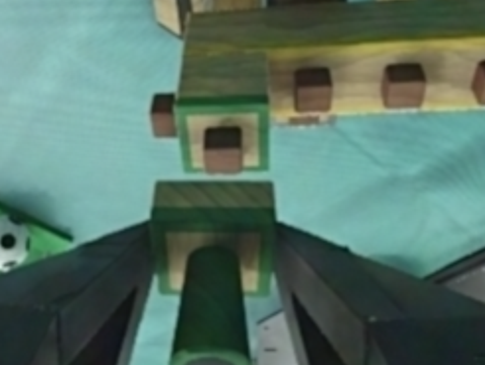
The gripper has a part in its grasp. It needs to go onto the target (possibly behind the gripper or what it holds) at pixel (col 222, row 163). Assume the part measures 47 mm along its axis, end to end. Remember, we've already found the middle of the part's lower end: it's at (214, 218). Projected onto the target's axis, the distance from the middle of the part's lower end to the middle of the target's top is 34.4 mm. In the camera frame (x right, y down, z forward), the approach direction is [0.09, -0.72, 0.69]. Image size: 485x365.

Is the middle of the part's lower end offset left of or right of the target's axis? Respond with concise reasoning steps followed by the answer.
Leading end at (214, 218), target at (222, 163)
Gap along the axis ≈ 34.4 mm
Pushed straight on, it lands at (218, 139)
Its miss has a component of 5.2 px left
Scale that way ≈ 3.07 px/mm
Offset = 5.2 / 3.07 = 1.7 mm
Answer: Left
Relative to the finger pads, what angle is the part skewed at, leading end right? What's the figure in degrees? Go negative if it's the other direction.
0
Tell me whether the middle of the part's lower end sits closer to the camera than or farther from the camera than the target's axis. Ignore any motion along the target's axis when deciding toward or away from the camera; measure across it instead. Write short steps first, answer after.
Leading end at (214, 218), target at (222, 163)
Gap along the axis ≈ 34.4 mm
Pushed straight on, it lands at (218, 139)
Its miss has a component of 24.4 px closer to the camera
Scale that way ≈ 2.31 px/mm
Offset = 24.4 / 2.31 = 10.6 mm
Answer: Closer
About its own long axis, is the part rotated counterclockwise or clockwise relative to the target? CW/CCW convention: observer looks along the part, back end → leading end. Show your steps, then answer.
Across its leading end, its midline runs from (158, 218) to (271, 219)
Matched to the target, that would run from (158, 220) to (271, 217)
So it's rolled about 3° clockwise
Answer: Clockwise
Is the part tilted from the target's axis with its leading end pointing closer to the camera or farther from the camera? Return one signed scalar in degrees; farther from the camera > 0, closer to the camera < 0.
1
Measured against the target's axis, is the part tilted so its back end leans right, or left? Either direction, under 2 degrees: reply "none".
none
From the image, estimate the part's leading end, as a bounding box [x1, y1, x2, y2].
[153, 177, 274, 255]
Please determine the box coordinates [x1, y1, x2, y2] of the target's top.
[202, 148, 242, 177]
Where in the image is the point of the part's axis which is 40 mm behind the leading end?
(210, 344)
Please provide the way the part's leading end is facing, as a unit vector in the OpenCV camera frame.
[0.07, -0.71, 0.71]
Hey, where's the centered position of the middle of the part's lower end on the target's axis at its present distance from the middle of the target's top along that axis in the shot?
(219, 243)
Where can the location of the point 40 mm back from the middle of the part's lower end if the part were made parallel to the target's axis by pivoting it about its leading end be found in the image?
(207, 345)
